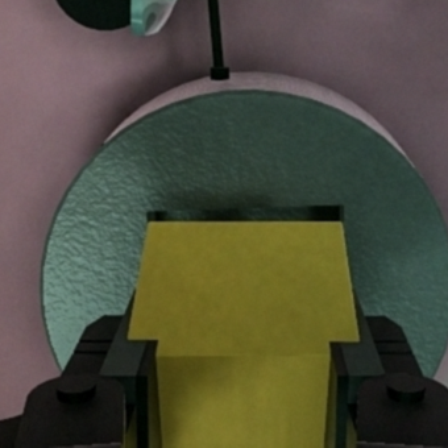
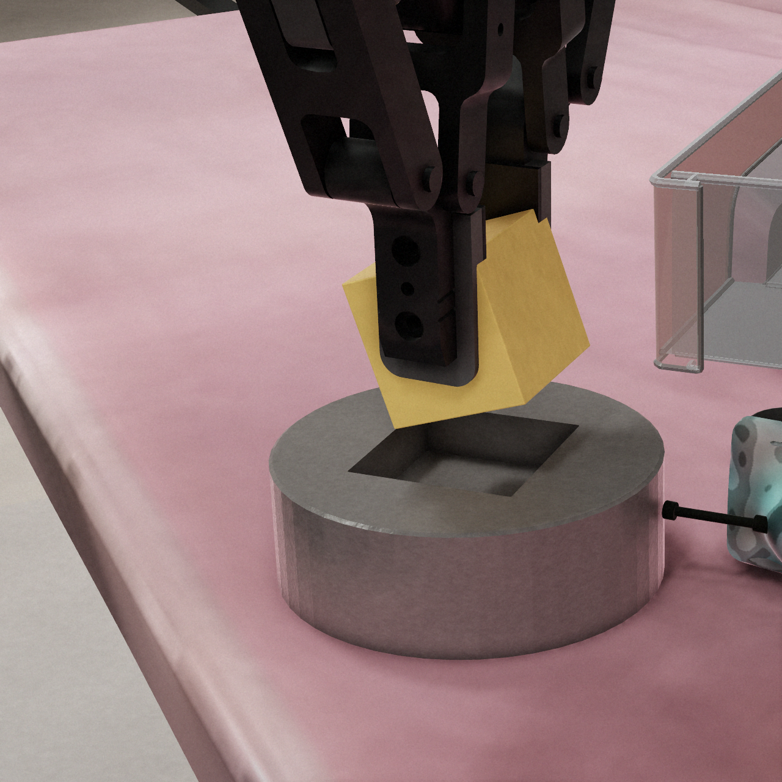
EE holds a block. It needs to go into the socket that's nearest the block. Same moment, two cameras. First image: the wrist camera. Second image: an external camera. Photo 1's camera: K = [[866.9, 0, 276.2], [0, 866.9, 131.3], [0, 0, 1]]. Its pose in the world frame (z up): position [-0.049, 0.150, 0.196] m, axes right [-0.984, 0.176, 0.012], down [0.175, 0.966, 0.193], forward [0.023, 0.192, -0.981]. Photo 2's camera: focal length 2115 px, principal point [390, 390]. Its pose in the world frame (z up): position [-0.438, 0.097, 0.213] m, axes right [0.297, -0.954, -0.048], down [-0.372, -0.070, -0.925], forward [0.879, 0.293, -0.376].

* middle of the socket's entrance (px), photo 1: [248, 296]
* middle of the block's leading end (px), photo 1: [245, 291]
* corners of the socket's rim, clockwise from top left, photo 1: [146, 211], [343, 204], [347, 378], [157, 385]
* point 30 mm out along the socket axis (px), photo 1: [245, 363]
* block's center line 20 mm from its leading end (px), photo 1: [244, 370]
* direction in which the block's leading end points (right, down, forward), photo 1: [-0.02, -0.50, 0.87]
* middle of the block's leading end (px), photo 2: [493, 387]
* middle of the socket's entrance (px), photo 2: [465, 448]
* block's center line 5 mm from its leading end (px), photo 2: [486, 365]
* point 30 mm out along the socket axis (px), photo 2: [460, 318]
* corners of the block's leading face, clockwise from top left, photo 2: [394, 429], [464, 371], [591, 345], [525, 404]
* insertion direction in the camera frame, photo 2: [0.05, 0.93, 0.38]
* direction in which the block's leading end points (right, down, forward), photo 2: [0.33, 0.92, 0.22]
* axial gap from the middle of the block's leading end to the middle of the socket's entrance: 15.2 mm
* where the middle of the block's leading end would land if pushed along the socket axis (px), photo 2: [495, 452]
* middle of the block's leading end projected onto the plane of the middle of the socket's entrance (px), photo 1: [247, 264]

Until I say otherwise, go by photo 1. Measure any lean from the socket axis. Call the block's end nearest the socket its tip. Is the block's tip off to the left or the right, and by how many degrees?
The left, 2°

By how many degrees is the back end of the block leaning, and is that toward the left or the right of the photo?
2°, toward the right.

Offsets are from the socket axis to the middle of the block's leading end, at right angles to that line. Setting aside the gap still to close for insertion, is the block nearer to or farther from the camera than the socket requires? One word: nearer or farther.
nearer

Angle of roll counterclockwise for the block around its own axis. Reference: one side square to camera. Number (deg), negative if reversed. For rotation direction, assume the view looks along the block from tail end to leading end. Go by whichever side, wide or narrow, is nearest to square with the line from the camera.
1

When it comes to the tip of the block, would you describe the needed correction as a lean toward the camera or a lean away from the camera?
Away

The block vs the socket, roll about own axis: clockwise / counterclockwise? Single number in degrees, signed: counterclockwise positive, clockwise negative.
-2

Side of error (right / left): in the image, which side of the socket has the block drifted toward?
Left

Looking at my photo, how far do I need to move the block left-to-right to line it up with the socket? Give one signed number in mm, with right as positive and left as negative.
+0.7 mm
